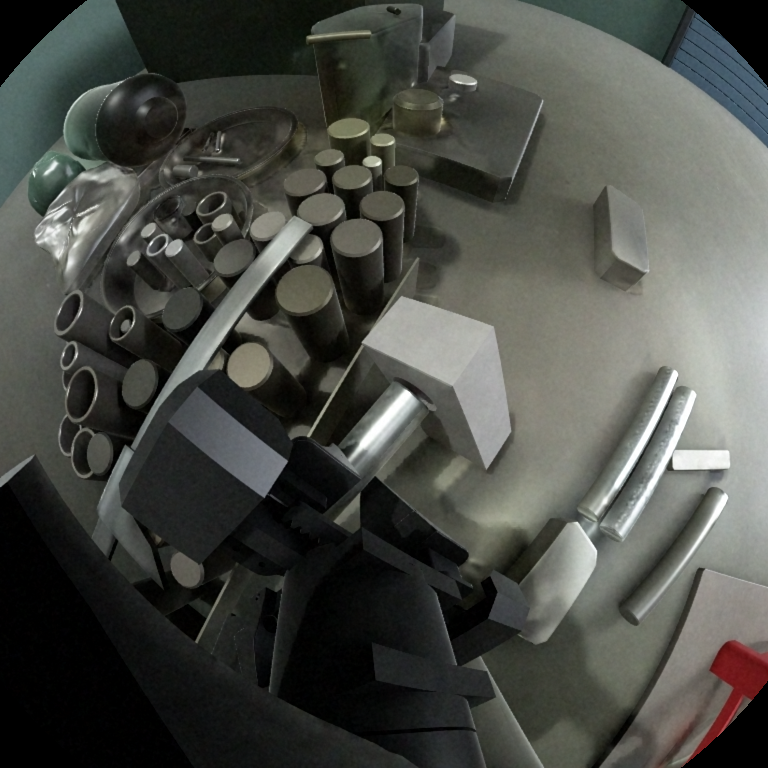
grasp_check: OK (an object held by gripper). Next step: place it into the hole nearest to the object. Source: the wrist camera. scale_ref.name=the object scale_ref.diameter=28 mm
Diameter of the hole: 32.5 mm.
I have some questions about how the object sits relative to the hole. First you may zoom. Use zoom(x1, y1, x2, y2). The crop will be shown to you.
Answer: zoom(310, 350, 470, 510)
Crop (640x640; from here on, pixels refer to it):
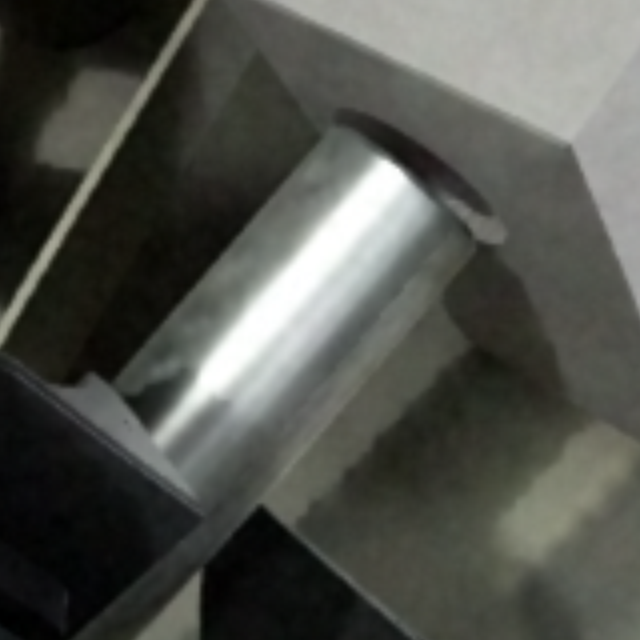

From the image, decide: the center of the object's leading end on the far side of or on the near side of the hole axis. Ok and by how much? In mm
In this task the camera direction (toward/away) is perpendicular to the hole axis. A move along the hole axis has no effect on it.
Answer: Can't tell exactly from this view: probably between 6.0 mm to the near side and 5.0 mm to the far side. I'd look again from closer, or from another side.

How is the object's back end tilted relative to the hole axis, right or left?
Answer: left

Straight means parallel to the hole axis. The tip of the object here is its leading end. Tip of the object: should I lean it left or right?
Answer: Left.

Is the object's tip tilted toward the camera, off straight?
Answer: Yes.

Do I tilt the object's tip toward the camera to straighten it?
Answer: No.

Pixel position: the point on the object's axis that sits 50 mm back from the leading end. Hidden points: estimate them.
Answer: (190, 438)

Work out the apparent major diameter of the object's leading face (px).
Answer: 188 px

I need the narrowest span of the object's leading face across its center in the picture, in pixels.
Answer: 20 px

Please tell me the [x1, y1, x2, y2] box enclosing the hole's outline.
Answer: [332, 107, 505, 243]

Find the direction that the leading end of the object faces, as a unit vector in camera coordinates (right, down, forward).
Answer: [0.65, -0.76, 0.08]

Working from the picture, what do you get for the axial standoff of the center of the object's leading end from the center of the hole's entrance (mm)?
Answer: 2.4 mm

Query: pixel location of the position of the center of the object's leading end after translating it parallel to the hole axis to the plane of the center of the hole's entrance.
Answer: (418, 170)
